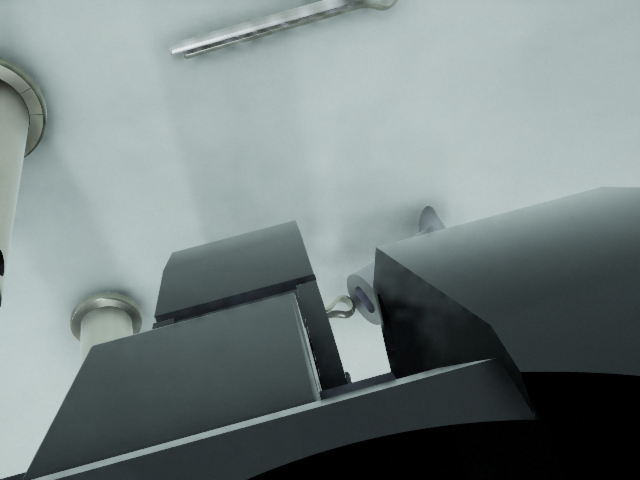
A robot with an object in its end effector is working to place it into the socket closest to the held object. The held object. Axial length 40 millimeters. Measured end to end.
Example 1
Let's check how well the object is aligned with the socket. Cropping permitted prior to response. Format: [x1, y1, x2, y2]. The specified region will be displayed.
[310, 260, 410, 360]
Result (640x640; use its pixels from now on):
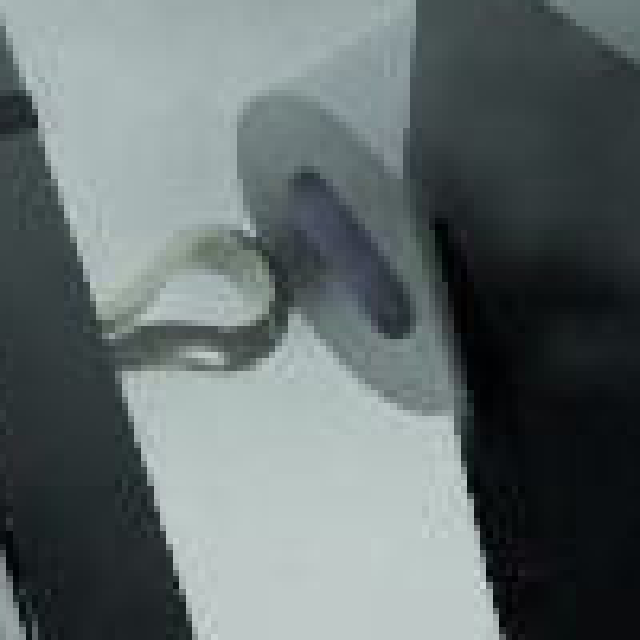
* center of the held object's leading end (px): [282, 274]
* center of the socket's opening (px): [351, 254]
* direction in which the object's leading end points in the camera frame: [0.87, -0.28, 0.39]
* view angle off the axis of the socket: 64.8°

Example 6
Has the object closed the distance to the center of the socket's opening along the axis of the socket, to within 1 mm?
yes
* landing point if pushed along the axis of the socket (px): [283, 273]
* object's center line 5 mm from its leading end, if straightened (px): [188, 332]

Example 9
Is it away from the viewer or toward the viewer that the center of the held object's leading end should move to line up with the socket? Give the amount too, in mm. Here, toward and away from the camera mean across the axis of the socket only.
6.6 mm toward

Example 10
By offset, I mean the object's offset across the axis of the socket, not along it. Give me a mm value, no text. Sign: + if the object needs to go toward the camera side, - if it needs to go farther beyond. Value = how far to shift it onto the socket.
6.6
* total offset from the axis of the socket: 6.6 mm
